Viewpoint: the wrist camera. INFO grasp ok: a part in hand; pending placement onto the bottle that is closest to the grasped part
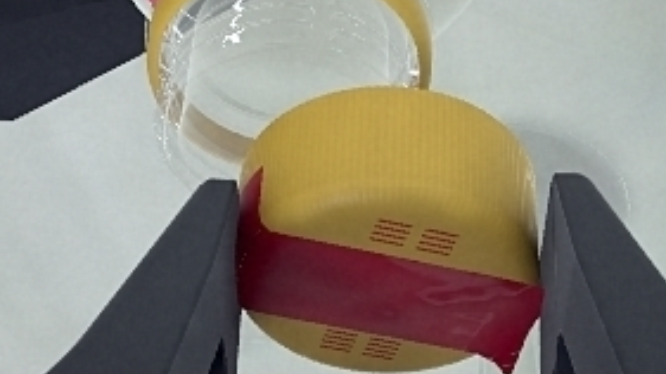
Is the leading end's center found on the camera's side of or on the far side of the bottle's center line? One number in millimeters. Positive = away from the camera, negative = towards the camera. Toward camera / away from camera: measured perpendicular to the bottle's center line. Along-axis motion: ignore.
1

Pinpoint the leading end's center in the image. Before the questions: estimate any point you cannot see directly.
[387, 191]

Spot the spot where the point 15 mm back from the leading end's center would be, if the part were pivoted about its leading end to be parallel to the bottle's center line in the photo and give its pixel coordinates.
[387, 304]

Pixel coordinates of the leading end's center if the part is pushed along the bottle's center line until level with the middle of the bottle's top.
[387, 159]

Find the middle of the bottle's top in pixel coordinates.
[285, 146]

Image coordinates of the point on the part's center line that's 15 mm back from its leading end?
[385, 311]

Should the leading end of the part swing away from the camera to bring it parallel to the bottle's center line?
yes

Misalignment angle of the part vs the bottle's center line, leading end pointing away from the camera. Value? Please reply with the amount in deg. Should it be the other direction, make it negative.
-4

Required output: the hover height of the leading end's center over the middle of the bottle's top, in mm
5 mm

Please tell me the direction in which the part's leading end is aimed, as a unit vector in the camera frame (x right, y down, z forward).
[0.00, -0.73, 0.69]

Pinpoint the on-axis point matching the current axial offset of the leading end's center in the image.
[282, 178]
